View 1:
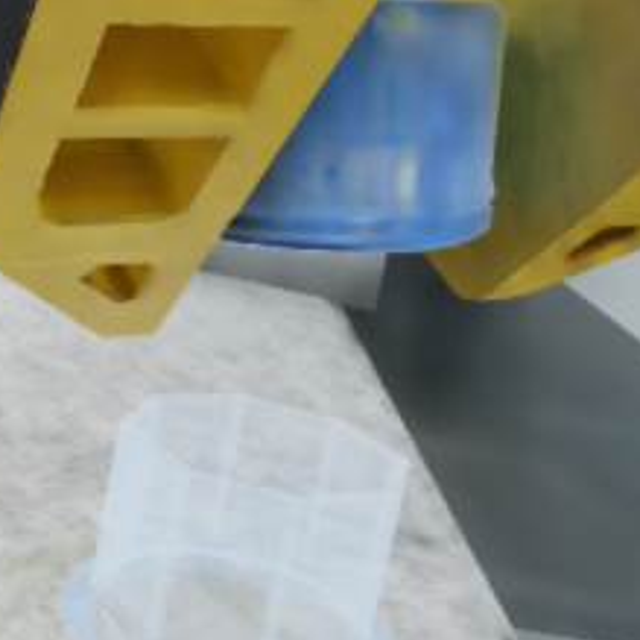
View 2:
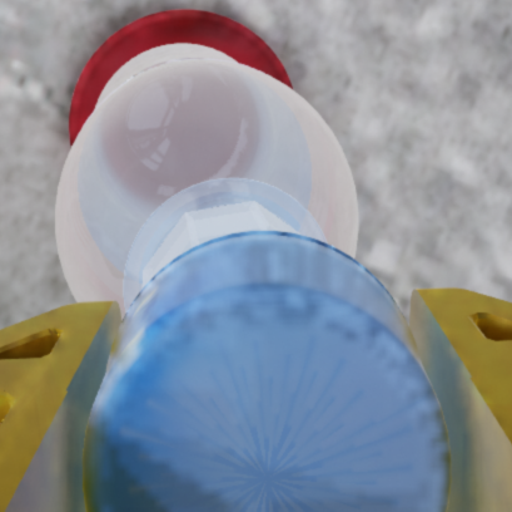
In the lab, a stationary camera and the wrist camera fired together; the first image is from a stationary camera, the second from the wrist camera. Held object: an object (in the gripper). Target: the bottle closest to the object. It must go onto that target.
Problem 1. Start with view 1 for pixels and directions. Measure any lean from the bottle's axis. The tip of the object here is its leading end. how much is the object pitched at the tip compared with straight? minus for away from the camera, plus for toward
-3°

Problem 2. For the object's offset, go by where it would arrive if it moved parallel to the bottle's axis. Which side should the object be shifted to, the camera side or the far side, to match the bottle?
The camera side, 1.5 mm.

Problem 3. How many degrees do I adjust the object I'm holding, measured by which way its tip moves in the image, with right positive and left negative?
-6°

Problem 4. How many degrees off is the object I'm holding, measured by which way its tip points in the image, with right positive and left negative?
6°

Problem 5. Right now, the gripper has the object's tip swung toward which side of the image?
Right

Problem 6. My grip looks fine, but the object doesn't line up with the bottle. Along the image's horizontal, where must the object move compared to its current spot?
To the right of it.

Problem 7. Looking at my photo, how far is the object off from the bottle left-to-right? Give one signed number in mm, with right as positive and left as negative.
-1.1 mm

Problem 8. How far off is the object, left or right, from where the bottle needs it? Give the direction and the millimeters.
1.1 mm left
